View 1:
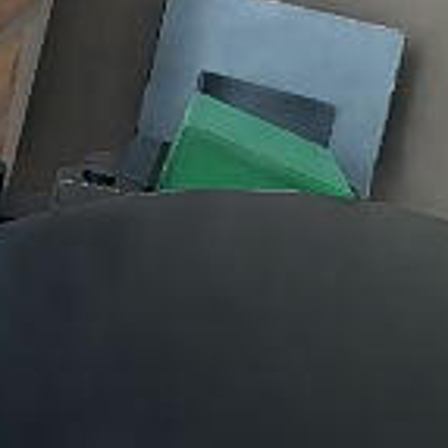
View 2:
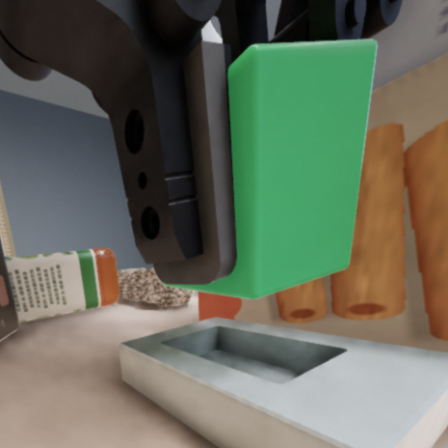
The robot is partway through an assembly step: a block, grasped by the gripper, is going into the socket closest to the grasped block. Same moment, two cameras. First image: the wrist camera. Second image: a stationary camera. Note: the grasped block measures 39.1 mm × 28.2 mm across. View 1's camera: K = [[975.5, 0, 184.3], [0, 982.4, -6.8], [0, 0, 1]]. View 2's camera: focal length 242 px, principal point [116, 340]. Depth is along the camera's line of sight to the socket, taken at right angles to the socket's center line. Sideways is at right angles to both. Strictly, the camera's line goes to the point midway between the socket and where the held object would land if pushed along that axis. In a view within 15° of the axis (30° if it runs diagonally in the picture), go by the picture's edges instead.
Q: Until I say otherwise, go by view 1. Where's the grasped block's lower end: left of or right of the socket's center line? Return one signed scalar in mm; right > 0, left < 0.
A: -2.4
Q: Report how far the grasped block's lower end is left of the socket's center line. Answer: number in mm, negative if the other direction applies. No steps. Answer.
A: 2.4
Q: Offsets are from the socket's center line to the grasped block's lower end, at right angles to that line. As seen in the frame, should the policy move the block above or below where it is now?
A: Above
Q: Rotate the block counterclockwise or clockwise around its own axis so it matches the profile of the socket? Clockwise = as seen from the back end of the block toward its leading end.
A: Counterclockwise
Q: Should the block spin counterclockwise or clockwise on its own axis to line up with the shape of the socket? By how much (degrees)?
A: 10° counterclockwise
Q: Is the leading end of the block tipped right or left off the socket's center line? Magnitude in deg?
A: 7° left
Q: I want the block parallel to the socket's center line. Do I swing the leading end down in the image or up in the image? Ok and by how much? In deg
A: 1° down
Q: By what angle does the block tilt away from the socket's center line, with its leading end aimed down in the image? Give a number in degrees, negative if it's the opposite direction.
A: -1
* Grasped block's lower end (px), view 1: [222, 213]
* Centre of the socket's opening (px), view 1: [246, 180]
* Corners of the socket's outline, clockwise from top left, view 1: [200, 69], [338, 104], [293, 293], [158, 254]
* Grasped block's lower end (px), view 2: [237, 279]
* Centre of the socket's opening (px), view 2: [239, 345]
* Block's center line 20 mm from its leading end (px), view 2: [234, 203]
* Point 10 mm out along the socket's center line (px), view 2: [241, 312]
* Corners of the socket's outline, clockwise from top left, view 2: [158, 342], [217, 325], [349, 349], [282, 385]
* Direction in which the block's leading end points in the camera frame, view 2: [0.21, 0.91, 0.36]
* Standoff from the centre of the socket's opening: 19.0 mm
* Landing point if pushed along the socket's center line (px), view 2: [235, 342]
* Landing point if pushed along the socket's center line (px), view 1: [234, 191]
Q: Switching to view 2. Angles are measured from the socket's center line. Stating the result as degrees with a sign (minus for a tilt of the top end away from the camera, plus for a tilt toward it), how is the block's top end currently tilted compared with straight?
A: +6°
